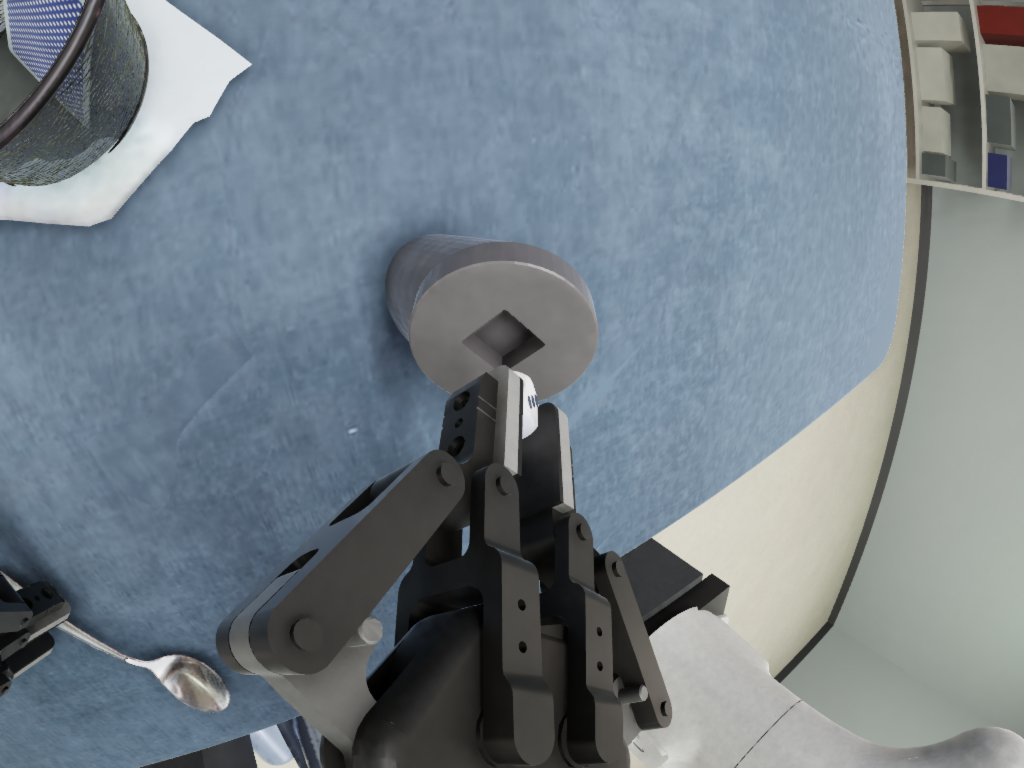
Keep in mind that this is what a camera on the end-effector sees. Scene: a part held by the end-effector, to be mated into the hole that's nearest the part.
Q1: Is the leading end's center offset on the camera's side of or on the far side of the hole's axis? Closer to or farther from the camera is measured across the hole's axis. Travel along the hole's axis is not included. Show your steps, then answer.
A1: Leading end at (508, 387), hole at (503, 343)
Gap along the axis ≈ 25.3 mm
Pushed straight in, it lands at (509, 338)
Its miss has a component of 5.2 px towards the camera
Scale that way ≈ 2.06 px/mm
Offset = 5.2 / 2.06 = 2.5 mm
So: Camera's side
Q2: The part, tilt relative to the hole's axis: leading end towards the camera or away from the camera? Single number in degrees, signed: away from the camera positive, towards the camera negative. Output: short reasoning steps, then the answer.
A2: Leading end at (508, 387)
10 mm back along its center line: (508, 410)
If it were straight, that would be at (508, 410)
The difference has a component of 0.2 px away from the camera
At about 2.1 px/mm, that's 0.2 / 2.1 = 0.1 mm
Its rear end leans asin(0.1 / 10) = 1° that way, so its leading end points towards the camera
So: -1
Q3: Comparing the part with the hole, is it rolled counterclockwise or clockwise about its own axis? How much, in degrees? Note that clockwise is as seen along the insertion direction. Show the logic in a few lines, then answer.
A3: Across its leading end, its midline runs from (485, 392) to (532, 382)
Matched to the hole, that would run from (491, 398) to (527, 376)
So it's rolled about 25° clockwise
So: Clockwise, 25 degrees
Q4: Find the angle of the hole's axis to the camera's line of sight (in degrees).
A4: 41 degrees
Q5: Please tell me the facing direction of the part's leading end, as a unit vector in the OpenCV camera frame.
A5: [0.01, -0.72, 0.70]
